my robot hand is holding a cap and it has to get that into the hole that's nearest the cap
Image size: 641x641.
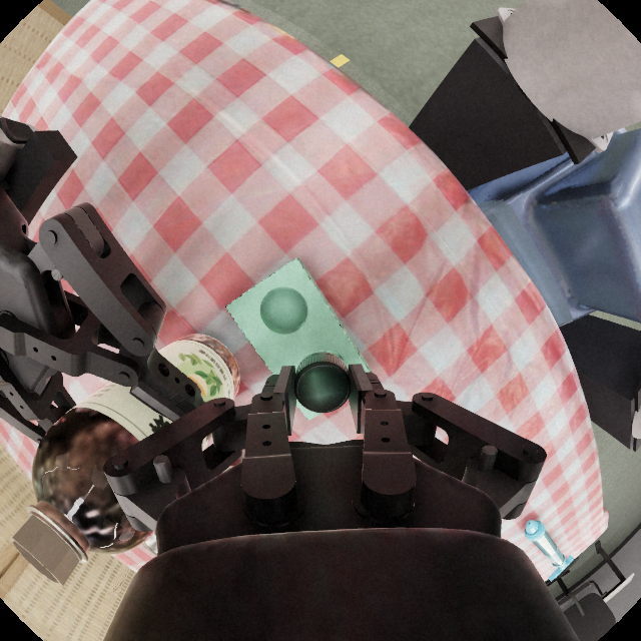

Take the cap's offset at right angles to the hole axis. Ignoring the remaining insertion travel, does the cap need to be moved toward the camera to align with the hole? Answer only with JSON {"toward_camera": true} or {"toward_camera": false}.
{"toward_camera": false}
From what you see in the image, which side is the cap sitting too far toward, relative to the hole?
The left
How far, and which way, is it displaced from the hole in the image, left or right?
2 mm left
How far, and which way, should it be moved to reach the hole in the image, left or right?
2 mm right
